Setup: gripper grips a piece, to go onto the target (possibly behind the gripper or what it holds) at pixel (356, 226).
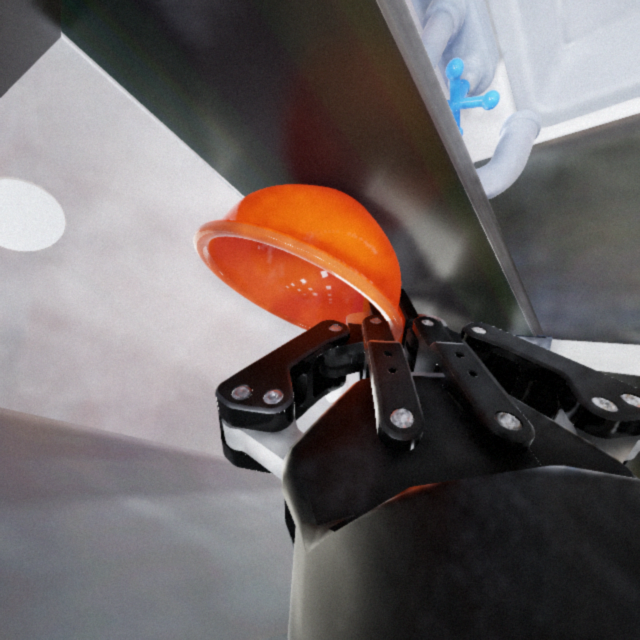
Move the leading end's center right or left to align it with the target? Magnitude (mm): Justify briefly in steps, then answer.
Leading end at (334,219), target at (356,226)
Gap along the axis ≈ 2.9 mm
Pushed straight on, it lands at (336,215)
Its miss has a component of 22.6 px left
Scale that way ≈ 1.8 px/mm
Offset = 22.6 / 1.8 = 12.6 mm
So: Right, 12.6 mm
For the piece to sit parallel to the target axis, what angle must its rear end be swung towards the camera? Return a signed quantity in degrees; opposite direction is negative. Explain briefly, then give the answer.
If it were straight, the piece would be seen about 57° from end-on
It's seen about 57° from end-on
Its rear end leans 57 - 57 = 0°
So: 0
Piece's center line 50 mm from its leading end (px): (296,297)
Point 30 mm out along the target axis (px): (336,271)
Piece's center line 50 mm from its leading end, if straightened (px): (297,297)
